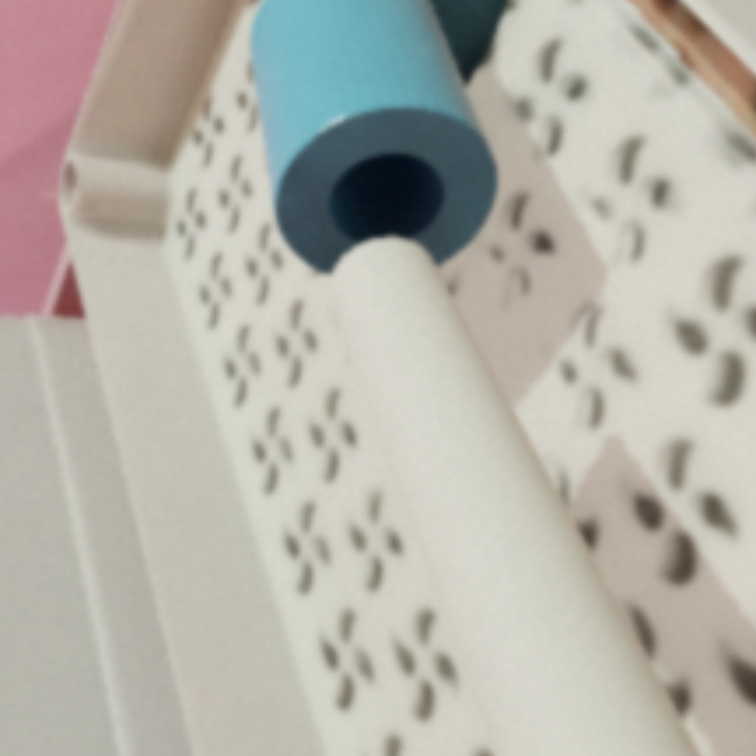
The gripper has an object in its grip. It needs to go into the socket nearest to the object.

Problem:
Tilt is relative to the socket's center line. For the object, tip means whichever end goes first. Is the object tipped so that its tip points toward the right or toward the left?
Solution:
Its tip points toward the left.
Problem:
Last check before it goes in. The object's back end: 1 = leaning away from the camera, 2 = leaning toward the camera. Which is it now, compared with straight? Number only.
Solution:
2
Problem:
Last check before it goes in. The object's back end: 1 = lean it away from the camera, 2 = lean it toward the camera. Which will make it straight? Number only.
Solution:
1
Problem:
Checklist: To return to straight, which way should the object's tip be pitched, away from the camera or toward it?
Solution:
The tip should be pitched 9° toward the camera.
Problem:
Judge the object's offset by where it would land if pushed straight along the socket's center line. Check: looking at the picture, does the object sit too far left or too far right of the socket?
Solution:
Too far left
